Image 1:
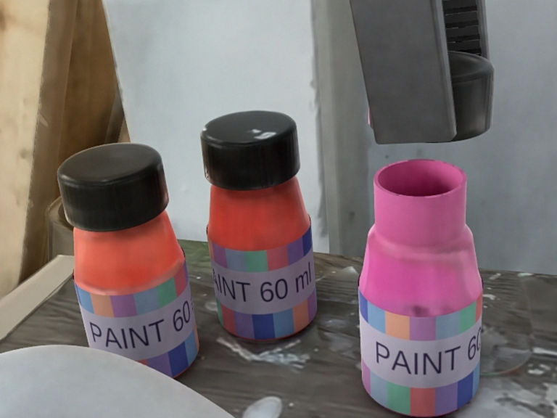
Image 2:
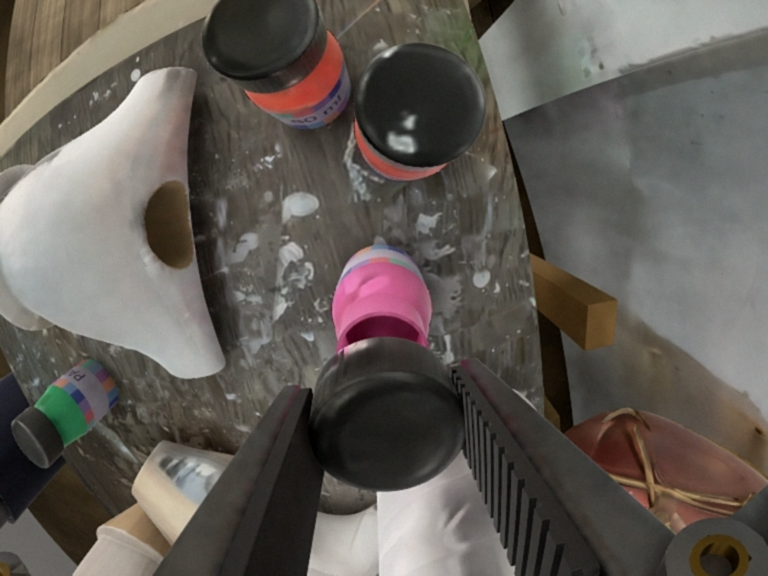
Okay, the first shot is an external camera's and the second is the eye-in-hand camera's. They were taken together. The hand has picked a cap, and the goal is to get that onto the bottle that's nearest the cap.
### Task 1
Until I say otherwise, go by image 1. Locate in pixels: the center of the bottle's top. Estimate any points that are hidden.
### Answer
[419, 177]

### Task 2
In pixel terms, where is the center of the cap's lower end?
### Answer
[429, 122]

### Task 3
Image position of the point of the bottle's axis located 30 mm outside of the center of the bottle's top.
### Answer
[419, 83]

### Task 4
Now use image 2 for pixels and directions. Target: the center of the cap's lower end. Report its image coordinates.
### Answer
[383, 398]

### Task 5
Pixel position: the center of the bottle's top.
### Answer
[382, 355]

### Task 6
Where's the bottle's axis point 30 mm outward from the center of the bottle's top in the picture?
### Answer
[384, 415]

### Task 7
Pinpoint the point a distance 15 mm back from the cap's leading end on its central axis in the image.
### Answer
[388, 435]

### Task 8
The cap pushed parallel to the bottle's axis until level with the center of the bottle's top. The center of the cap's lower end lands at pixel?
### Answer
[382, 364]

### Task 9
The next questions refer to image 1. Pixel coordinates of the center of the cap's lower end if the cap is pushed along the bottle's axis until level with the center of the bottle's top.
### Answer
[429, 179]

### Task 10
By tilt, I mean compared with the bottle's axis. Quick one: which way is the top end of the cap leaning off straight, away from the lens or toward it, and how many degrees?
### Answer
Away from the lens, 3°

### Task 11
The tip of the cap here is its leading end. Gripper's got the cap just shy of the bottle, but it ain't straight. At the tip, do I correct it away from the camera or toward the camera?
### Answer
Away

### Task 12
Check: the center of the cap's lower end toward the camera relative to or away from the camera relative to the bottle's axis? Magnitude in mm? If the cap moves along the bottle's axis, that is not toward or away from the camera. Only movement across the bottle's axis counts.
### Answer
Toward, 1.2 mm

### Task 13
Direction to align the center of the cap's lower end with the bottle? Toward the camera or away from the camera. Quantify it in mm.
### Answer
Away, 1.2 mm

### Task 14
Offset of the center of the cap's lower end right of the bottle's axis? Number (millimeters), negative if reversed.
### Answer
2.8

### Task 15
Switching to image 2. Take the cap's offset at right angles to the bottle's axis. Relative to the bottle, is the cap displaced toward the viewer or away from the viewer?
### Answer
Away from the viewer

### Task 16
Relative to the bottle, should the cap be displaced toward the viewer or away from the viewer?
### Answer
Toward the viewer
